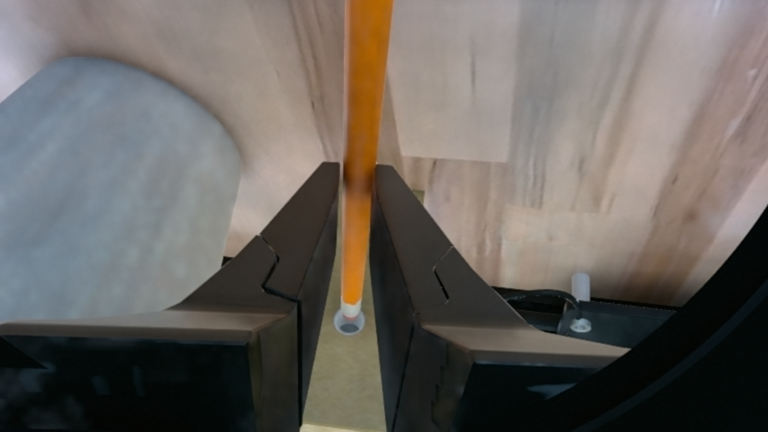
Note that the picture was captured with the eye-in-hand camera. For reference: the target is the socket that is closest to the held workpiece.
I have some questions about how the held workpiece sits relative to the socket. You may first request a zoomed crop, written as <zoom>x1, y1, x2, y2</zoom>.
<zoom>300, 260, 400, 360</zoom>
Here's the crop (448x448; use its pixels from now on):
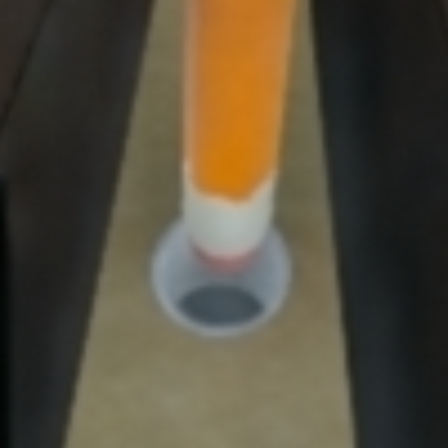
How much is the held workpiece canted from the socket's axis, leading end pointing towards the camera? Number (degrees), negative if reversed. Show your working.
Leading end at [225, 237]
30 mm back along its center line: [233, 109]
If it were straight, that would be at [233, 80]
The difference has a component of 28.8 px towards the camera
At about 12.25 px/mm, that's 28.8 / 12.25 = 2.4 mm
Its rear end leans asin(2.4 / 30) = 5° that way, so its leading end points away from the camera
=> -5
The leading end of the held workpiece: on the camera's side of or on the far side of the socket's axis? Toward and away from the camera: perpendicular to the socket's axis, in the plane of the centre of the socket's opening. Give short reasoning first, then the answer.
Leading end at [225, 237], socket at [221, 269]
Gap along the axis ≈ 2.8 mm
Pushed straight in, it lands at [224, 250]
Its miss has a component of 19.0 px away from the camera
Scale that way ≈ 11.06 px/mm
Offset = 19.0 / 11.06 = 1.7 mm
=> far side
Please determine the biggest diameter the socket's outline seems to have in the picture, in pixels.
124 px
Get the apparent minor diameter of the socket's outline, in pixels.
116 px
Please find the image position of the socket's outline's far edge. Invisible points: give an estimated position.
[224, 211]
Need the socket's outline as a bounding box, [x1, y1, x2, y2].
[159, 212, 283, 328]
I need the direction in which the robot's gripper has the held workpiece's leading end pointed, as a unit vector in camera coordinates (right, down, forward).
[-0.07, 0.47, 0.88]
